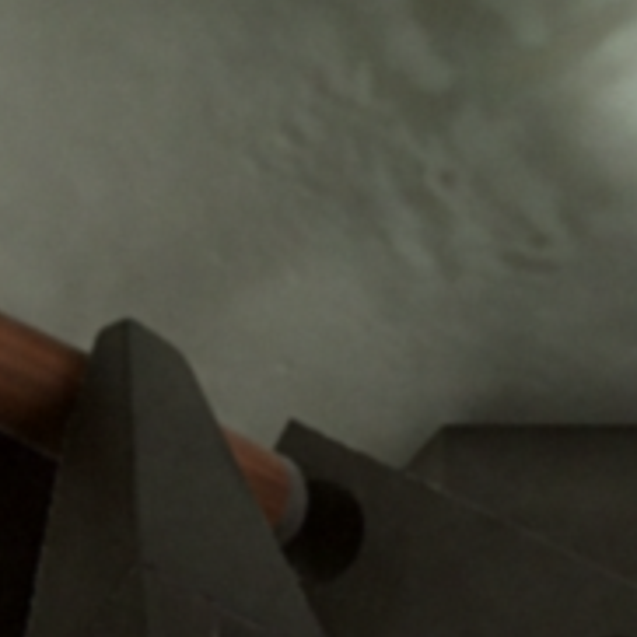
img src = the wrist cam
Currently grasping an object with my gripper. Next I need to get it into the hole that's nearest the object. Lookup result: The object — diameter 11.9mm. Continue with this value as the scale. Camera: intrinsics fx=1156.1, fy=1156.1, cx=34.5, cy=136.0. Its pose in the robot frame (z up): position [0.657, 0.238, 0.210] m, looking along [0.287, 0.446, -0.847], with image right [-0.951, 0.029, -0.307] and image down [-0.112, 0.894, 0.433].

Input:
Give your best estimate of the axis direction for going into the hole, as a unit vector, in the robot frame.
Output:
[-0.51, 0.72, -0.47]

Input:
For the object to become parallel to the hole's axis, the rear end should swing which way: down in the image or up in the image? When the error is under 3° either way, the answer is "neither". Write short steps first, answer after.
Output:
Leading end at [272, 506]
30 mm back along its center line: [122, 431]
If it were straight, that would be at [127, 419]
The difference has a component of 12.2 px down in the image
At about 9.33 px/mm, that's 12.2 / 9.33 = 1.3 mm
Its rear end leans asin(1.3 / 30) = 2° that way, so its leading end points up in the image
So: neither

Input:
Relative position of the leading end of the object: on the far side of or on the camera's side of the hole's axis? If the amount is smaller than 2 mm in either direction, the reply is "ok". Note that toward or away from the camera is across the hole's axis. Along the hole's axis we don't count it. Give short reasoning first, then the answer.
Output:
Leading end at [272, 506], hole at [316, 530]
Gap along the axis ≈ 4.3 mm
Pushed straight in, it lands at [290, 516]
Its miss has a component of 29.2 px away from the camera
Scale that way ≈ 7.06 px/mm
Offset = 29.2 / 7.06 = 4.1 mm
So: Far side

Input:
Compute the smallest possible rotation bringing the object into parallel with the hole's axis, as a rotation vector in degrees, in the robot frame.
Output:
[2, 1, -1]

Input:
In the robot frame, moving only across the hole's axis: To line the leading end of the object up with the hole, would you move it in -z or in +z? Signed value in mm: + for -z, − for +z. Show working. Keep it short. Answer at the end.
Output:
Move down in the image ≈ -0.2 mm, along [0.34, 0.67, 0.66]
Move away from the camera ≈ -4.1 mm, along [0.79, 0.18, -0.58]
z: -0.2 × 0.66 + -4.1 × -0.58 = 2.2 mm
So: -2.2

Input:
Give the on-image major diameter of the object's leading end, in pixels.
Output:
94 px

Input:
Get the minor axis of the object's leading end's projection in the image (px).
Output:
77 px

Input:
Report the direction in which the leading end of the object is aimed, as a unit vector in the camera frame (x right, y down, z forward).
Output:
[0.66, 0.46, 0.59]

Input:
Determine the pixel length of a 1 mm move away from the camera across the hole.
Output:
7.2

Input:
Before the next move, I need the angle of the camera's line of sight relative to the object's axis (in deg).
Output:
35°

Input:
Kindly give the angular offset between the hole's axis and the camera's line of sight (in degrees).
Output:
34°
